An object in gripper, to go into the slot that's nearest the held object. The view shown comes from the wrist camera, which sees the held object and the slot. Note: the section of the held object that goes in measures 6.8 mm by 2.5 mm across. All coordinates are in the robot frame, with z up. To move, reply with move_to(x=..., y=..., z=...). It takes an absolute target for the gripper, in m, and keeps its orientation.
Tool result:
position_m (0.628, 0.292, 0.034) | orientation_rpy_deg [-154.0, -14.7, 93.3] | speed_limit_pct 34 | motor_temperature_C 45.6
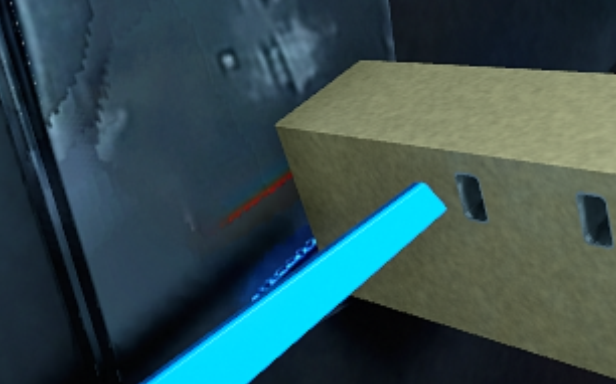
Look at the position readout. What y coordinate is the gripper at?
0.292 m

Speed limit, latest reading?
34%
